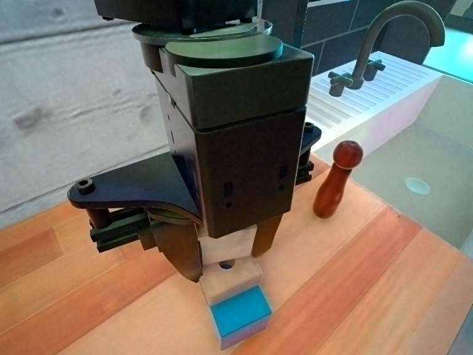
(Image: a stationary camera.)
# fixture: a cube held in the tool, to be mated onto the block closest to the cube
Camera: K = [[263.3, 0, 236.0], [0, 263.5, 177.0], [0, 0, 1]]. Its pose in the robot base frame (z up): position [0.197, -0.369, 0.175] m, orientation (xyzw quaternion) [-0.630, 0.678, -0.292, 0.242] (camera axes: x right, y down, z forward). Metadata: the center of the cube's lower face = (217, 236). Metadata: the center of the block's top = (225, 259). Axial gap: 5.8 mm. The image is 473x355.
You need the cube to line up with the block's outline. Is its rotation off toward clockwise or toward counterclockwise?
It's off toward clockwise.
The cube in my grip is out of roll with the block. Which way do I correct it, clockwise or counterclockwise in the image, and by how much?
Counterclockwise, by 11°.
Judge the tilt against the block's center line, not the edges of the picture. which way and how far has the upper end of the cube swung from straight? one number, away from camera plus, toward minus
-4°
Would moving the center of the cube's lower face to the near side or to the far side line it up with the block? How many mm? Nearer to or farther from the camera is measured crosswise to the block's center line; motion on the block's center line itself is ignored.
10.8 mm to the near side
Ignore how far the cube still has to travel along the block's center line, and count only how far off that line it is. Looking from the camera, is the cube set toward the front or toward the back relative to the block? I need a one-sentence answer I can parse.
It is set toward the back.
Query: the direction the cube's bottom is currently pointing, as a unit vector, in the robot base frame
[0.07, 0.03, -1.00]
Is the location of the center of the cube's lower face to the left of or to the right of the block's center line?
left
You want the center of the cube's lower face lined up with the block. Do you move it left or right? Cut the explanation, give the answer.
right
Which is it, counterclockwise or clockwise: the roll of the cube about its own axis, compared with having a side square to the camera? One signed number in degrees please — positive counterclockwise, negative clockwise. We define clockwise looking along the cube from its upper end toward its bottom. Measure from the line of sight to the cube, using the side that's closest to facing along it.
13
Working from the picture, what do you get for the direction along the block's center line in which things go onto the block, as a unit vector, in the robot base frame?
[0.00, 0.00, -1.00]
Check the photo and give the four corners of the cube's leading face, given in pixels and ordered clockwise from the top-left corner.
(186, 218), (237, 210), (250, 255), (193, 267)
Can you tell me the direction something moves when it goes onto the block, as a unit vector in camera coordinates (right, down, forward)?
[-0.04, 0.70, 0.71]
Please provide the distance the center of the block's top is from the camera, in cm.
14.6 cm
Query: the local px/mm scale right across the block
1.9
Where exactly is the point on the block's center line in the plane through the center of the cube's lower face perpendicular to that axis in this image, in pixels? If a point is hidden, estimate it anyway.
(226, 254)
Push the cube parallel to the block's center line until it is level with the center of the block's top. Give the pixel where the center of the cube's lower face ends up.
(217, 241)
